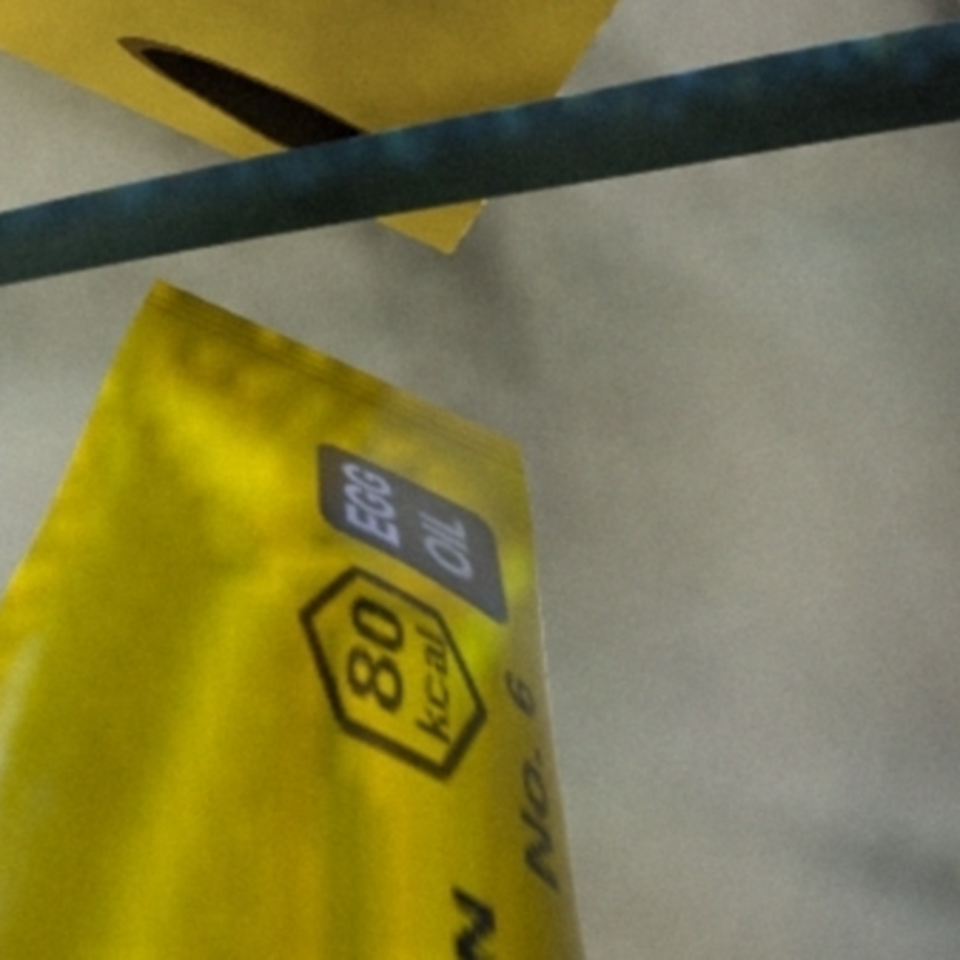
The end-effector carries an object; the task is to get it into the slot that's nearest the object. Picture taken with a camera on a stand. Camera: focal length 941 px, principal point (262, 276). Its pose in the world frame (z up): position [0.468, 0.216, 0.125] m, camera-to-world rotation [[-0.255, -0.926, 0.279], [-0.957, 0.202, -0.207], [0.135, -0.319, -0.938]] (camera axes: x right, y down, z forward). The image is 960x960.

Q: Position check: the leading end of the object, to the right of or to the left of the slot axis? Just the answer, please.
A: Right
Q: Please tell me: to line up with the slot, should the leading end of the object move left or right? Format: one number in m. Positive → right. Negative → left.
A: -0.0110
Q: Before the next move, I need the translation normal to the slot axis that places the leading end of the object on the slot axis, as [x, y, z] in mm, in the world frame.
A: [6.2, 9.1, 0.1]
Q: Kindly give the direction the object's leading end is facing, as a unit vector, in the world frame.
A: [0.60, -0.41, -0.68]
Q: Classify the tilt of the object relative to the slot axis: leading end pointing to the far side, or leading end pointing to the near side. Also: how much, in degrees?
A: 10 deg to the far side
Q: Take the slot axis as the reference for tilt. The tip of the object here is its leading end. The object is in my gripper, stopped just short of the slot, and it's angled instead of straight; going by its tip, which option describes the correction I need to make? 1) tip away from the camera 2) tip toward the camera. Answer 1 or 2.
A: 2
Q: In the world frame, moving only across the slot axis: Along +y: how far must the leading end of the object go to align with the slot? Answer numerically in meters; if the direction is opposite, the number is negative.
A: 0.0091
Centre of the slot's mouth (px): (279, 117)
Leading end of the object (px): (339, 363)
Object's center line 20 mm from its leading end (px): (311, 550)
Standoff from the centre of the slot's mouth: 0.0326 m
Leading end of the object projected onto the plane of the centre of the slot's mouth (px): (381, 156)
